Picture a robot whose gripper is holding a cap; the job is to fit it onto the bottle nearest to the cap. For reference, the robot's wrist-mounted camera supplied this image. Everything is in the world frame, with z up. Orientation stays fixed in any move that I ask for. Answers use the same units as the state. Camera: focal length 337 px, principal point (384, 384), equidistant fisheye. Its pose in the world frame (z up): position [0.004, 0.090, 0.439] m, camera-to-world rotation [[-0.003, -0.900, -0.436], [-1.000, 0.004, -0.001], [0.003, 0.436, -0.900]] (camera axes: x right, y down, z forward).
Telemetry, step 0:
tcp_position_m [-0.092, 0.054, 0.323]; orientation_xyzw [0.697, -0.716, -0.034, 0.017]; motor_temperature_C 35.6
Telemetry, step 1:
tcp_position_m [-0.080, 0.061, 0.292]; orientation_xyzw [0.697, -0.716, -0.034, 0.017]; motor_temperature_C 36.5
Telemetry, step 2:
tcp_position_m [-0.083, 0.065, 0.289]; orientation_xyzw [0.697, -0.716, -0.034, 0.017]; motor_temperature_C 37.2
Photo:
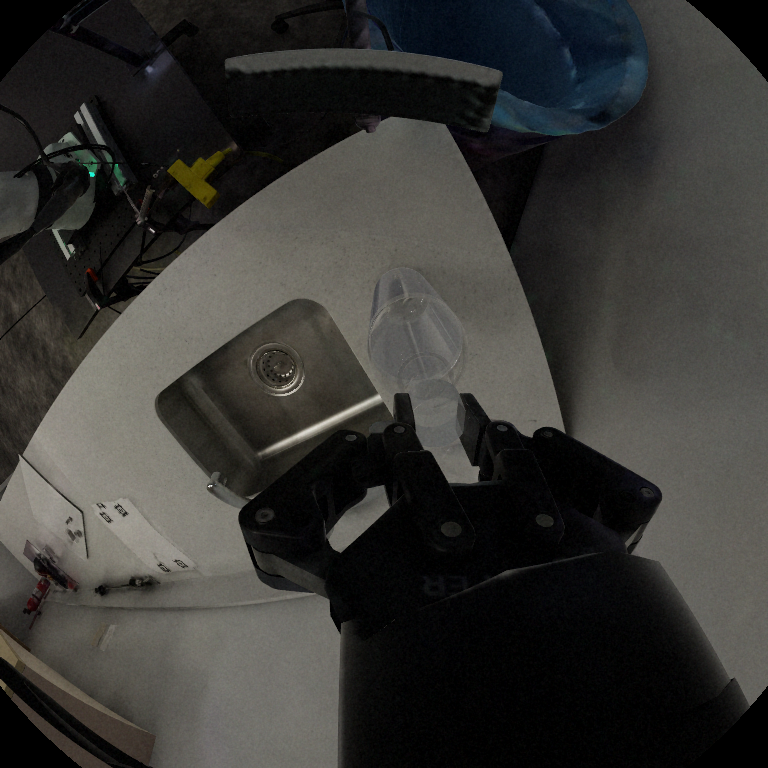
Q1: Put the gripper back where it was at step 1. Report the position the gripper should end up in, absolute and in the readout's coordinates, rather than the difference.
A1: [-0.080, 0.061, 0.292]
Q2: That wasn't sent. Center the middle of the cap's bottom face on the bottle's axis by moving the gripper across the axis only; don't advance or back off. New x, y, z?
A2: [-0.080, 0.066, 0.289]
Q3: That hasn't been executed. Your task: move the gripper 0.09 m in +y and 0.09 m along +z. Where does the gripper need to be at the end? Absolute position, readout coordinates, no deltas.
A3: [-0.083, 0.155, 0.379]
